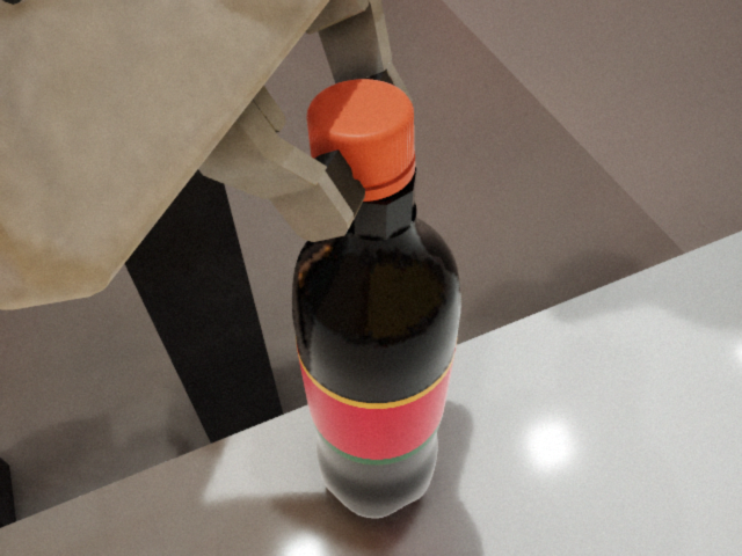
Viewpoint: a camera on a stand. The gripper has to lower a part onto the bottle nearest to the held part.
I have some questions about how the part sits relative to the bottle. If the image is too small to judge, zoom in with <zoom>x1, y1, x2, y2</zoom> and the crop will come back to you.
<zoom>280, 70, 450, 240</zoom>
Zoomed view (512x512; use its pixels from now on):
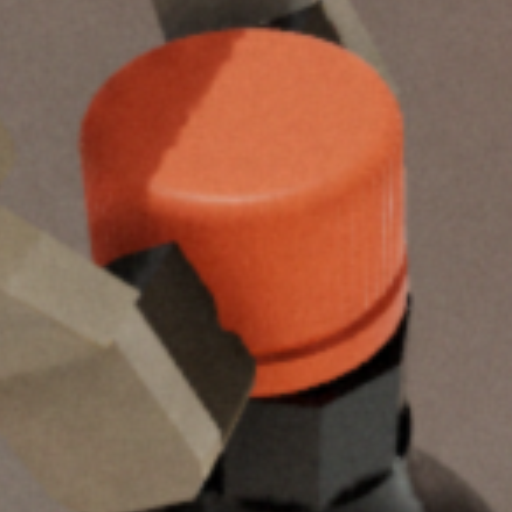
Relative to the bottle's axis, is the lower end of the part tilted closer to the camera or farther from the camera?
Closer
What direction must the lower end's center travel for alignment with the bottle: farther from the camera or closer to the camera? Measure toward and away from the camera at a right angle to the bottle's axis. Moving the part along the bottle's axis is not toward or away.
Closer
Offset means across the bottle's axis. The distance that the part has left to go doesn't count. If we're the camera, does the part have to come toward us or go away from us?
toward us
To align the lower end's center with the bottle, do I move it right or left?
Right
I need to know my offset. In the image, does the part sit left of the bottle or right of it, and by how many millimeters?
Left of it, 3 mm
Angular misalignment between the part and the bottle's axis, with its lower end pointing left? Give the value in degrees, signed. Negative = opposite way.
-2
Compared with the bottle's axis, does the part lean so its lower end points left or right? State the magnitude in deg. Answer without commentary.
2° right
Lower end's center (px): [251, 295]
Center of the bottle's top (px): [287, 318]
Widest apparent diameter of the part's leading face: 311 px
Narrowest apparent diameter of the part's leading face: 200 px
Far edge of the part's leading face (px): [250, 199]
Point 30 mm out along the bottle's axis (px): [284, 65]
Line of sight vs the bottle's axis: 46°
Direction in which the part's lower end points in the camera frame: [0.04, 0.65, 0.76]
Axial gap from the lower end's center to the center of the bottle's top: 2 mm
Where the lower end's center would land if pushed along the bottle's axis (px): [251, 308]
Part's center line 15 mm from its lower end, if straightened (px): [247, 174]
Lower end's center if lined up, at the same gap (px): [287, 305]
